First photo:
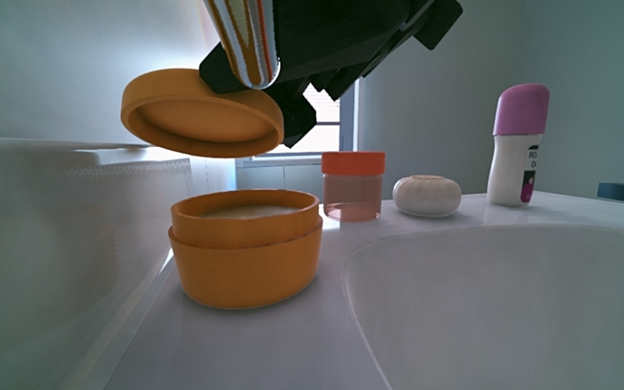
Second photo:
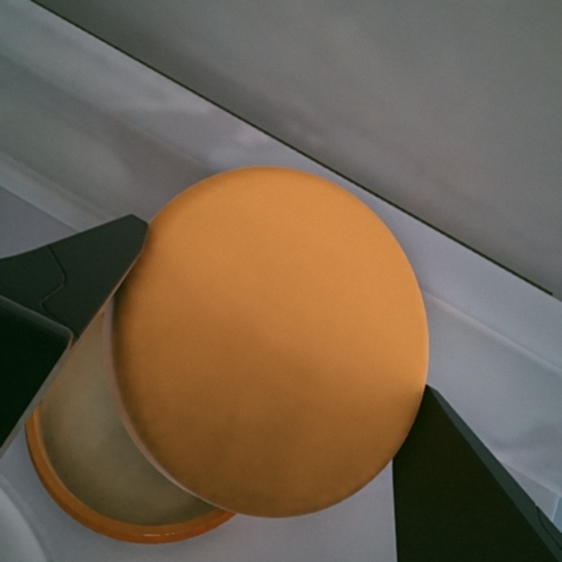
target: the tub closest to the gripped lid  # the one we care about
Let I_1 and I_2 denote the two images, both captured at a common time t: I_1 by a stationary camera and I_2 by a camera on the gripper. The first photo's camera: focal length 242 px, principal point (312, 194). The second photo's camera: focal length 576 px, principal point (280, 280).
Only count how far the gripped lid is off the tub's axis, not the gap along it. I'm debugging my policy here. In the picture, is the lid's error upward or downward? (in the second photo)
Upward
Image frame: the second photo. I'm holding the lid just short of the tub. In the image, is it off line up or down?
up
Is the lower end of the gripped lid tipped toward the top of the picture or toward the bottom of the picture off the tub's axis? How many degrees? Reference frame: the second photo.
12° up
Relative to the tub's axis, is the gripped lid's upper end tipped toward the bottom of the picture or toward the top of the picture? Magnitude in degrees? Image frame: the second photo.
12° down
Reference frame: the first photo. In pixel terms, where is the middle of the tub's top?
(250, 200)
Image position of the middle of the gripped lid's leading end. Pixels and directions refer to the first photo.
(211, 136)
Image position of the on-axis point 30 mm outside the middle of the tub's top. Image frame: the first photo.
(246, 136)
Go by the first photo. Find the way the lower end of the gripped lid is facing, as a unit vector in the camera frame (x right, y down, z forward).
[0.05, 0.98, -0.17]
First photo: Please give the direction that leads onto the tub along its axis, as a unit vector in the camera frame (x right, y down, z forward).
[0.00, 0.98, 0.19]
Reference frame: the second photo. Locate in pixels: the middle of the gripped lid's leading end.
(269, 337)
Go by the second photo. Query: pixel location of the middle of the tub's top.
(162, 394)
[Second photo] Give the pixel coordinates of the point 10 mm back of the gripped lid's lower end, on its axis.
(290, 333)
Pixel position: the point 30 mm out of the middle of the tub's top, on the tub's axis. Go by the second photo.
(163, 362)
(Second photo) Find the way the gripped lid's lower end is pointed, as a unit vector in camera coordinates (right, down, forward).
[-0.45, 0.16, 0.88]
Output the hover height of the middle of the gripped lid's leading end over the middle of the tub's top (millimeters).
31
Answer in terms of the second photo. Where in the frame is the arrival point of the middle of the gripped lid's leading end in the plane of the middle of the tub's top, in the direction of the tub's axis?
(250, 372)
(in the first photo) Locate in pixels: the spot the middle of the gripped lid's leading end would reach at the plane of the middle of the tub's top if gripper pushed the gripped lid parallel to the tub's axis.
(216, 195)
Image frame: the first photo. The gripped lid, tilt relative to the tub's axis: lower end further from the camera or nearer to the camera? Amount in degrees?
20° nearer
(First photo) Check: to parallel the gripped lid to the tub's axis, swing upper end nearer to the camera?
Yes
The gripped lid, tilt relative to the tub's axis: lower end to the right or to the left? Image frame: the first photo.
Left
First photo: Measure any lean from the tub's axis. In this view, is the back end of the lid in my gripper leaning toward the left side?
No
